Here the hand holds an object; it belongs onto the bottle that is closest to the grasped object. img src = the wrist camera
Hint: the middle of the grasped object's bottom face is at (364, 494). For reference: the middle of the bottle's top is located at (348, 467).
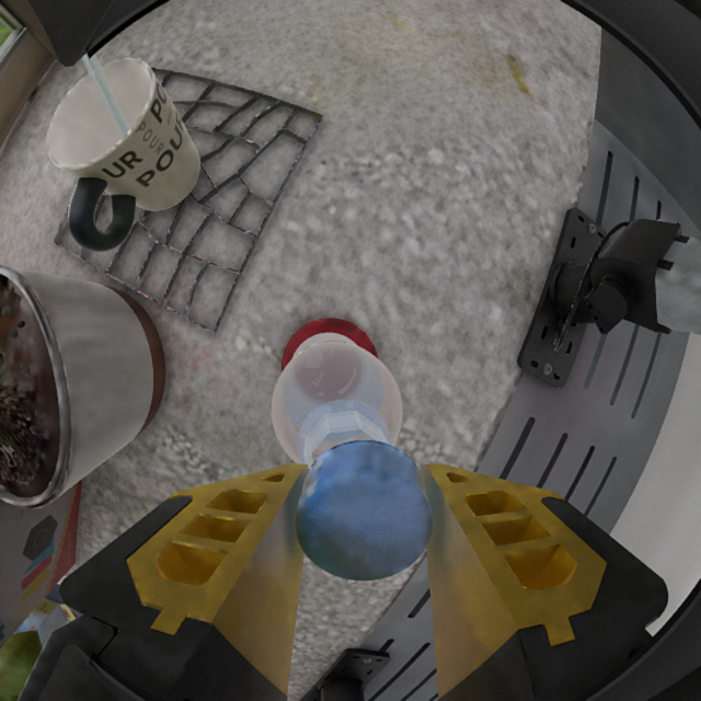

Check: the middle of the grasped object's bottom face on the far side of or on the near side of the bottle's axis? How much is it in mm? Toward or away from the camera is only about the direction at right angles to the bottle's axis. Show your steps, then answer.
Leading end at (364, 494), bottle at (348, 467)
Gap along the axis ≈ 10.4 mm
Pushed straight on, it lands at (359, 477)
Its miss has a component of 12.9 px to the far side
Scale that way ≈ 3.03 px/mm
Offset = 12.9 / 3.03 = 4.3 mm
So: far side, 4.3 mm
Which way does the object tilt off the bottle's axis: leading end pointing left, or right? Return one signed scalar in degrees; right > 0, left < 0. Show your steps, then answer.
Leading end at (364, 494)
10 mm back along its center line: (363, 513)
If it were straight, that would be at (369, 513)
The difference has a component of 5.2 px left
At about 4.17 px/mm, that's 5.2 / 4.17 = 1.2 mm
Its rear end leans asin(1.2 / 10) = 7° that way, so its leading end points right
So: 7
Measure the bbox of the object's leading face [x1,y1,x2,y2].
[304, 438, 424, 542]
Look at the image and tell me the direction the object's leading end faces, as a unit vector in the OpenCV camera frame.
[0.04, -0.07, 1.00]
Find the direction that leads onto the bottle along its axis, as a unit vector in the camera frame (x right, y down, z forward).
[-0.09, -0.08, 0.99]
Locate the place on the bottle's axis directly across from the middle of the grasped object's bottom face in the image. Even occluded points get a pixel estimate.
(352, 483)
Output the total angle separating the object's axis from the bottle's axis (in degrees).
8°
